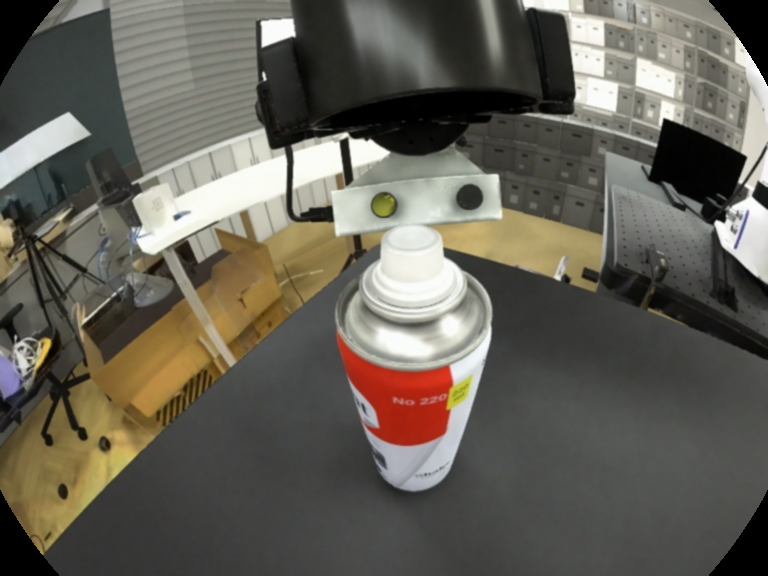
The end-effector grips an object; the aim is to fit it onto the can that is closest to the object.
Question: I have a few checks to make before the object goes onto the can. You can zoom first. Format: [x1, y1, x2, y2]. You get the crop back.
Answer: [230, 0, 580, 350]
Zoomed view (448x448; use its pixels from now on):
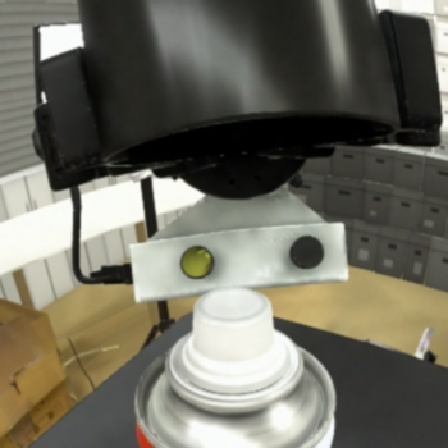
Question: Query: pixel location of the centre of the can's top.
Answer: x=232, y=302
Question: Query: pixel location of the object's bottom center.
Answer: x=250, y=141
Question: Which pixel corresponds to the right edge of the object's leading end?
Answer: x=389, y=135
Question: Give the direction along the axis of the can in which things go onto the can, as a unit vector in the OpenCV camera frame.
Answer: [0.08, 0.78, 0.62]
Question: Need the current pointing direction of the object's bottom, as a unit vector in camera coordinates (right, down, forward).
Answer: [0.16, 0.88, 0.45]
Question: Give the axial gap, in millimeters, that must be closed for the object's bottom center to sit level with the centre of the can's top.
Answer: 33.1 mm
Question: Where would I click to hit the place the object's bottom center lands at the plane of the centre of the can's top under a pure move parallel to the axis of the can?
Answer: x=254, y=300
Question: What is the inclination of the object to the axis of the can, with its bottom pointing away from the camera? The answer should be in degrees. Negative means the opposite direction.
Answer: -11
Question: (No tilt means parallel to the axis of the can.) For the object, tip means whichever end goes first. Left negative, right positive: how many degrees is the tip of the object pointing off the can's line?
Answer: 6°
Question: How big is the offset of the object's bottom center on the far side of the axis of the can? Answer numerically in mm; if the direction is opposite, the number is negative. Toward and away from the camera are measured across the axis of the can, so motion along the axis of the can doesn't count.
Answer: 1.0
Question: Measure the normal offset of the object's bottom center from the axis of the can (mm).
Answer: 4.7 mm
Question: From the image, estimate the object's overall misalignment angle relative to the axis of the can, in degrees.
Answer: 12°
